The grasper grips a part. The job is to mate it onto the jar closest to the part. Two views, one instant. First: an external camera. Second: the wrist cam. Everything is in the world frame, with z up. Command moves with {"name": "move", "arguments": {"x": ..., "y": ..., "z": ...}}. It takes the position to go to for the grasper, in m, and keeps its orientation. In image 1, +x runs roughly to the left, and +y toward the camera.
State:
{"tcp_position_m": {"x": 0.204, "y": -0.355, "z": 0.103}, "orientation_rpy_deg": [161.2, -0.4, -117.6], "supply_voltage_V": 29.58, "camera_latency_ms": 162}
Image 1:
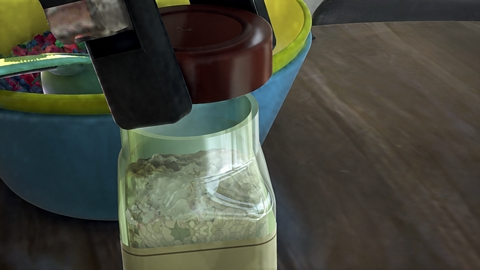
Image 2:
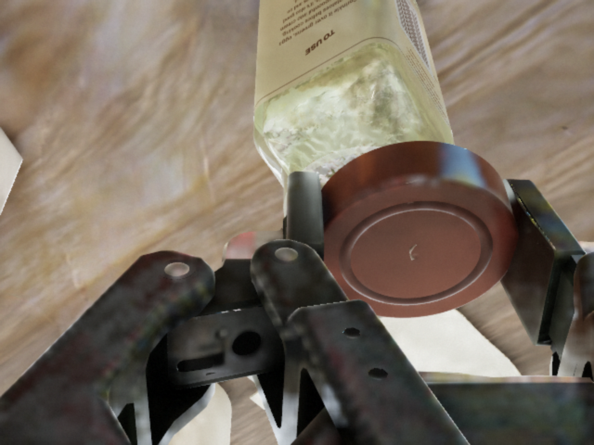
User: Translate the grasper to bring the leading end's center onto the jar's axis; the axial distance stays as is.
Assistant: {"name": "move", "arguments": {"x": 0.205, "y": -0.345, "z": 0.103}}
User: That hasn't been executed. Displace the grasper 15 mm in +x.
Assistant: {"name": "move", "arguments": {"x": 0.219, "y": -0.355, "z": 0.103}}
